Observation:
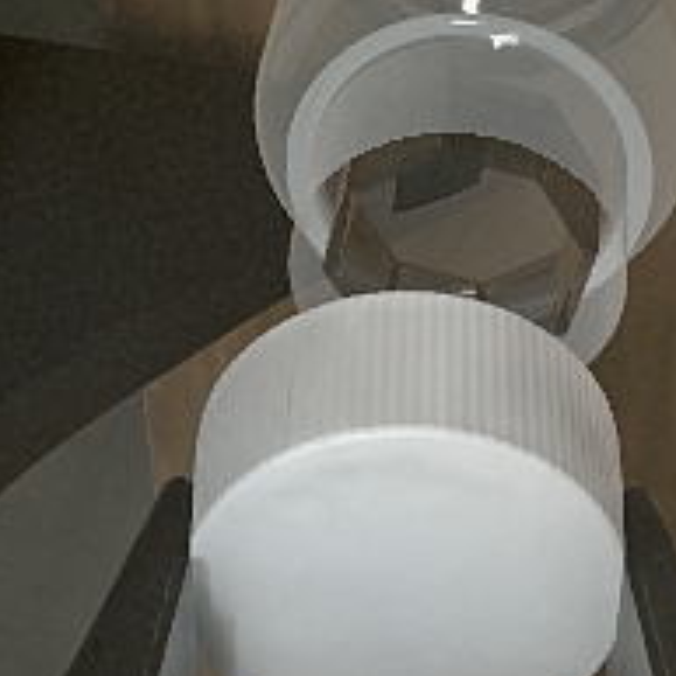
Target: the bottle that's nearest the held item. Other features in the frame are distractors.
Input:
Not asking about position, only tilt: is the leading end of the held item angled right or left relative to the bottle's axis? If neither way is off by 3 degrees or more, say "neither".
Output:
left
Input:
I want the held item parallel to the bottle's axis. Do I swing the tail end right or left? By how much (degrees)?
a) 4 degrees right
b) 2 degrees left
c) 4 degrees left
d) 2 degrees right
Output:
c
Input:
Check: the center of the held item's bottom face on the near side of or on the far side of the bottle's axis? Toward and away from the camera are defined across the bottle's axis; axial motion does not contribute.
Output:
far side
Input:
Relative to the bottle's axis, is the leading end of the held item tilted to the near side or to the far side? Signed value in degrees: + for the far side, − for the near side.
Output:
0
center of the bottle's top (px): (460, 261)
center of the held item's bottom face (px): (408, 457)
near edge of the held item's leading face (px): (426, 290)
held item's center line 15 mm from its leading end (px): (407, 576)
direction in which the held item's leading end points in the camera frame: [-0.02, -0.64, 0.77]
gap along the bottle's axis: 22.6 mm
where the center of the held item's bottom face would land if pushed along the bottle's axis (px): (427, 305)
